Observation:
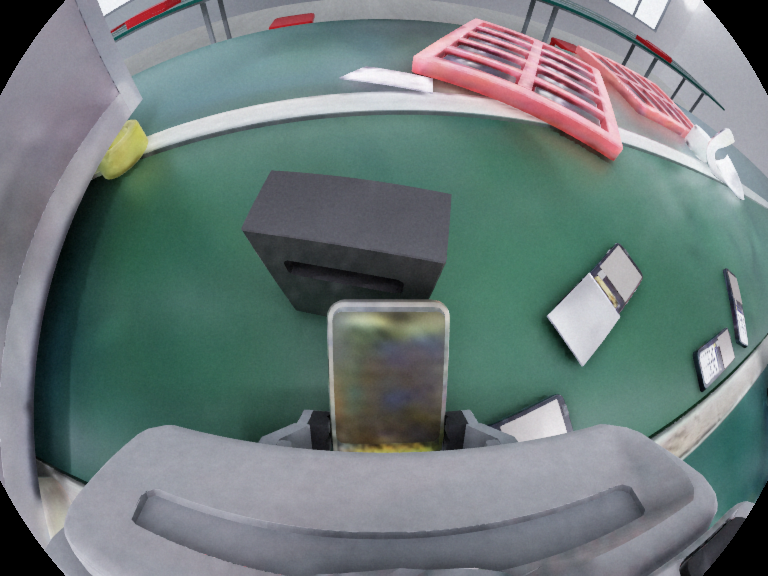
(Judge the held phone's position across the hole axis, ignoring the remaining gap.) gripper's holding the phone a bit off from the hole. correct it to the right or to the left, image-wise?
to the left
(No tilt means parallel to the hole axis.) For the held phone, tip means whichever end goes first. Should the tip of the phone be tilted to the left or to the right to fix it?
The tip should be tilted to the right.
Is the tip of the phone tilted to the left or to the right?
The tip is tilted to the left.
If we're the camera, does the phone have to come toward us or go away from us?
away from us
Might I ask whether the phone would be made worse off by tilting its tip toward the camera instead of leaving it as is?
Yes
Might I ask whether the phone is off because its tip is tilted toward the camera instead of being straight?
Yes
